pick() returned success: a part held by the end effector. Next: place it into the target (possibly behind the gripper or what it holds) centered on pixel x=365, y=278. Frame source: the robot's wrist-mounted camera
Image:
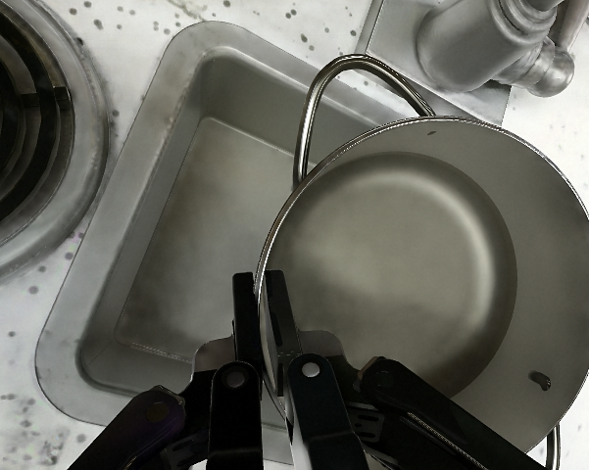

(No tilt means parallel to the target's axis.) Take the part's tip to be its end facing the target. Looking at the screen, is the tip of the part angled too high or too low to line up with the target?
Too high
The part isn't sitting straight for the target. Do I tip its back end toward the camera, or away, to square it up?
Away
